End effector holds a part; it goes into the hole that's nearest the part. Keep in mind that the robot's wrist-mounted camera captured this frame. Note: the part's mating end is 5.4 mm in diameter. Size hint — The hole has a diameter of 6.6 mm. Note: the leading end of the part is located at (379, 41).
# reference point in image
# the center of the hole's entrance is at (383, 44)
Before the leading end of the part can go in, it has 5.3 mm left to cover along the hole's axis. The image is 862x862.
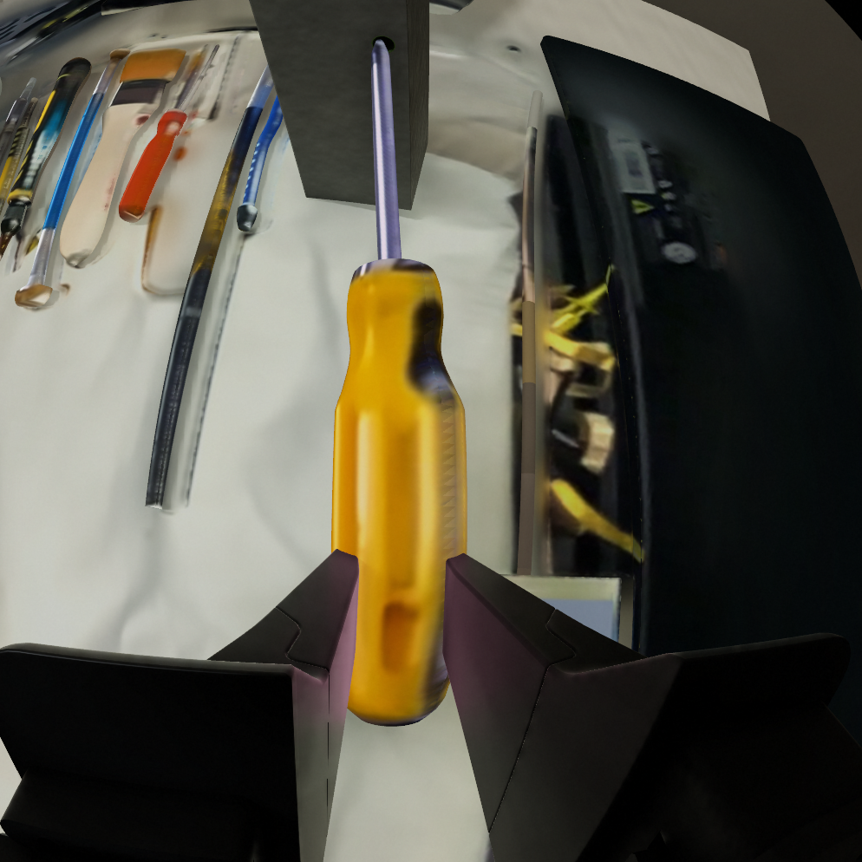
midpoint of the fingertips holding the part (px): (388, 572)
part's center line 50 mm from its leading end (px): (385, 166)
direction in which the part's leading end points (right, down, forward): [0.00, -1.00, 0.00]
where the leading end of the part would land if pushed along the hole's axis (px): (383, 33)
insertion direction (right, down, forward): [0.24, -0.97, 0.09]
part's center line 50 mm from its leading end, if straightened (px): (337, 150)
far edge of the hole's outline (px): (380, 52)
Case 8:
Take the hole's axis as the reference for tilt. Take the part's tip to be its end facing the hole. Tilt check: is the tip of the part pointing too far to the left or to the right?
left
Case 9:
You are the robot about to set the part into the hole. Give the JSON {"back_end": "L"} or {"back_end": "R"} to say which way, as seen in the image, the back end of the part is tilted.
{"back_end": "R"}
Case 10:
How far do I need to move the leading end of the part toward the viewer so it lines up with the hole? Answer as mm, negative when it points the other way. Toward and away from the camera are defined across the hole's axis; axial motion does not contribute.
-4.4
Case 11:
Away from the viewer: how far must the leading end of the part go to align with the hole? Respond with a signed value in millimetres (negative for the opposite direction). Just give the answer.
4.4
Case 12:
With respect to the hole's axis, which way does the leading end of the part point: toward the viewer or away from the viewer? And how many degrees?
toward, 2.3°
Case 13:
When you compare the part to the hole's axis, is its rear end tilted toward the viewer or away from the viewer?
away
